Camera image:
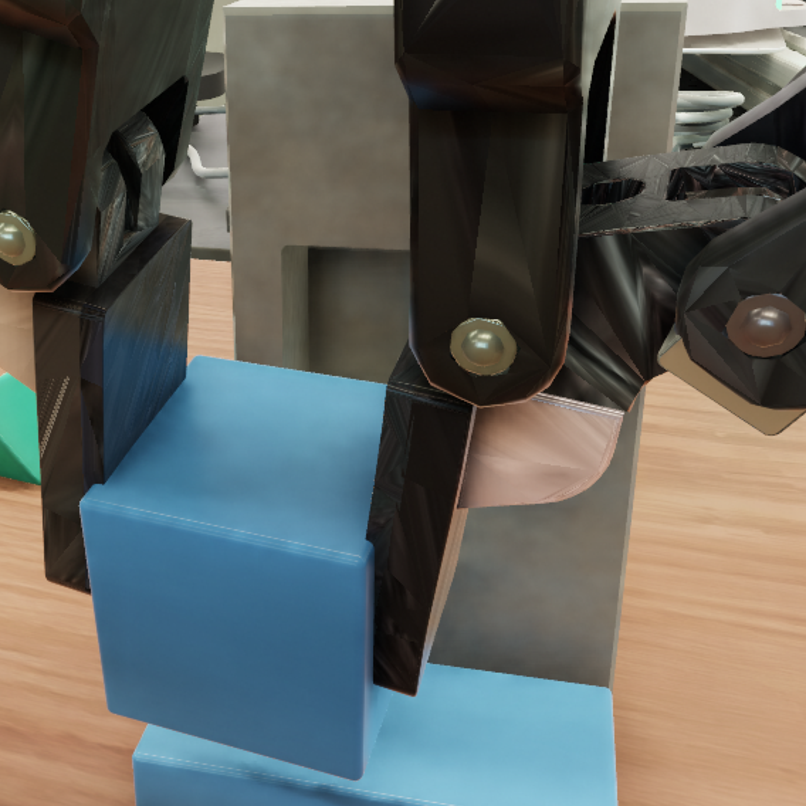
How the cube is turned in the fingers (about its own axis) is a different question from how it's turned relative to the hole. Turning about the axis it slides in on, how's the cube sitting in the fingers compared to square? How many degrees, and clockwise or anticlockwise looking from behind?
6 degrees anticlockwise
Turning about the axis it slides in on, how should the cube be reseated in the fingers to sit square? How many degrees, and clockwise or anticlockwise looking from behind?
6 degrees clockwise
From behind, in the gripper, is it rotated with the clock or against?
against
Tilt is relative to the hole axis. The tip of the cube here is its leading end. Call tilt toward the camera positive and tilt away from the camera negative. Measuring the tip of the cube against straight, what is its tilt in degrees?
+10°
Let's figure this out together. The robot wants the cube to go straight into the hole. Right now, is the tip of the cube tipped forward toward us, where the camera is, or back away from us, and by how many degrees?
Forward toward us, 10 degrees.
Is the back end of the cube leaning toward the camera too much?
No
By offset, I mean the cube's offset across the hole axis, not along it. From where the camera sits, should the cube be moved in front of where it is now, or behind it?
in front
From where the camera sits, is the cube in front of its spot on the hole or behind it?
behind
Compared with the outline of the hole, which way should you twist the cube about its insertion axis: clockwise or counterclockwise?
Twist it counterclockwise.
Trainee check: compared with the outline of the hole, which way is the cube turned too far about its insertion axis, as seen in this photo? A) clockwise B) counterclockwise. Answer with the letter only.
A
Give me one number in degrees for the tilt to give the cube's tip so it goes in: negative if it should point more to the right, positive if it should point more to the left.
+3°
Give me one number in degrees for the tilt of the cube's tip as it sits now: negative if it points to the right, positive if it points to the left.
-3°
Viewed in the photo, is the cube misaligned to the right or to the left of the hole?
Left
